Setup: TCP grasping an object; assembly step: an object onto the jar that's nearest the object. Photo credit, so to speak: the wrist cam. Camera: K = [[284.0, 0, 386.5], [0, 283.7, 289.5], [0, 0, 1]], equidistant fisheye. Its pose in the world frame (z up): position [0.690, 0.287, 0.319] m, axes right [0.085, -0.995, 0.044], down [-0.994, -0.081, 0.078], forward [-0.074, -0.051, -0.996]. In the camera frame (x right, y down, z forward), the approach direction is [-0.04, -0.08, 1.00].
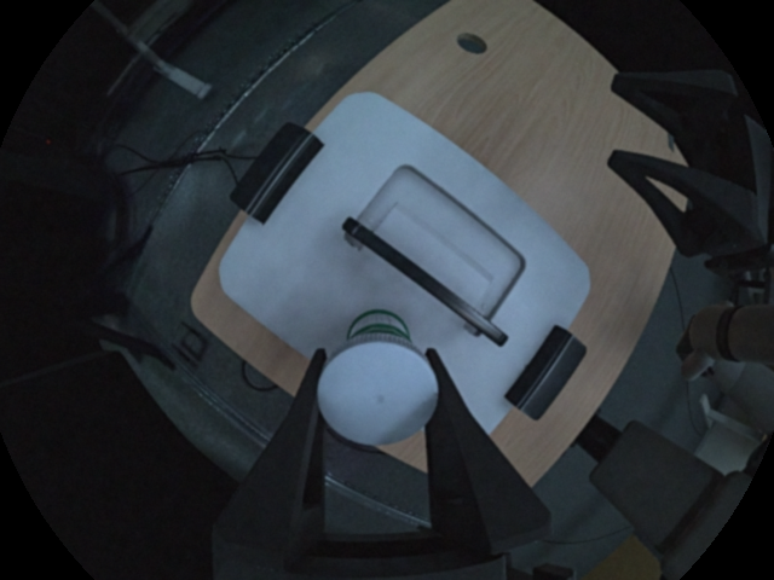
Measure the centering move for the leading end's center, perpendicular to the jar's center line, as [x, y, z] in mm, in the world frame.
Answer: [-2.4, -1.9, 0.0]
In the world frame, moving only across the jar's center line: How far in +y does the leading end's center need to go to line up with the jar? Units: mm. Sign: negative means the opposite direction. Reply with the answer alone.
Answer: -2
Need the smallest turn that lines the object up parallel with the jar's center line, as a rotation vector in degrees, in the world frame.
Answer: [-1, 3, 0]
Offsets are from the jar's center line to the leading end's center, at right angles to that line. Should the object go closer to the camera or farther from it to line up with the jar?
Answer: Farther
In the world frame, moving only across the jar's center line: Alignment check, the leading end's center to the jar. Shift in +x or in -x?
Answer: -x
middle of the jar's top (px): [380, 366]
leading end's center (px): [377, 386]
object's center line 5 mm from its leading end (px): [377, 393]
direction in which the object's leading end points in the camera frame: [-0.06, -0.13, 0.99]
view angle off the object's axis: 27°
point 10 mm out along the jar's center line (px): [380, 374]
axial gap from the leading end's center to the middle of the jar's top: 28 mm
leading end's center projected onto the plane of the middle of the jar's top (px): [376, 361]
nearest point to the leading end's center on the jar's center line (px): [381, 393]
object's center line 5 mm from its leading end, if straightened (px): [377, 392]
